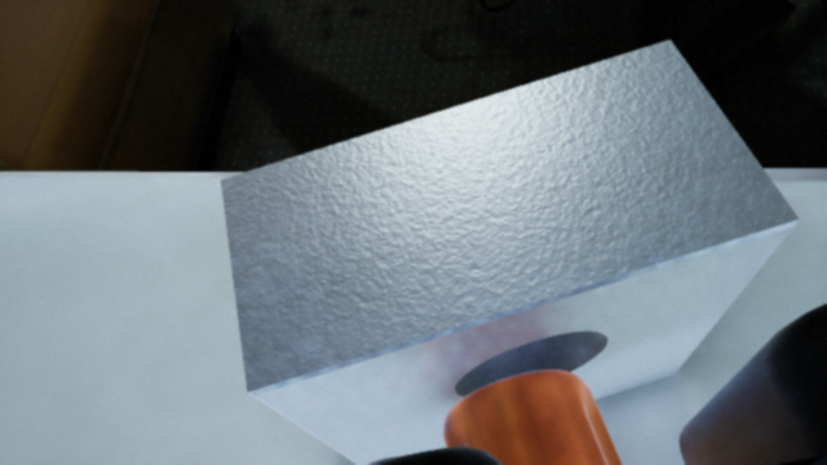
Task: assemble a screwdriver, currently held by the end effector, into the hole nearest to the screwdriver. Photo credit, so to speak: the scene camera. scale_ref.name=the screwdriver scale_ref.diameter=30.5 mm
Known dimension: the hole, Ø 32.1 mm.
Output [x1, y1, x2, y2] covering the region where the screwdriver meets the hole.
[330, 125, 670, 465]
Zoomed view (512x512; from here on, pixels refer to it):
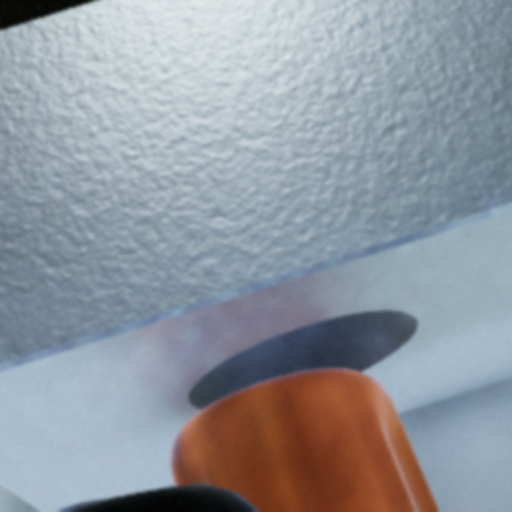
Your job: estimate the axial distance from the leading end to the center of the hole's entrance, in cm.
0.3
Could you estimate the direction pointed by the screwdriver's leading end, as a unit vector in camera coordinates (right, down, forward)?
[-0.26, -0.82, 0.52]
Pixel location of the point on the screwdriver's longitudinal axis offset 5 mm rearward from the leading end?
(281, 440)
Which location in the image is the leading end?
(268, 404)
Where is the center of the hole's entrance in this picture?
(303, 364)
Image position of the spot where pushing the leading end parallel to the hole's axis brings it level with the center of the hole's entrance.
(261, 383)
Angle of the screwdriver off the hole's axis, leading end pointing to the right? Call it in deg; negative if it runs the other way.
0
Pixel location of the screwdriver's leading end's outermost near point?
(256, 377)
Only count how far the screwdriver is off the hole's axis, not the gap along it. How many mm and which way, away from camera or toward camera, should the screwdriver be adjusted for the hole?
2 mm toward the camera.
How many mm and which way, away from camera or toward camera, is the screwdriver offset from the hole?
2 mm away from the camera.
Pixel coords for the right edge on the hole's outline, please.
(418, 325)
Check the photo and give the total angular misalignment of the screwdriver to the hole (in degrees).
1
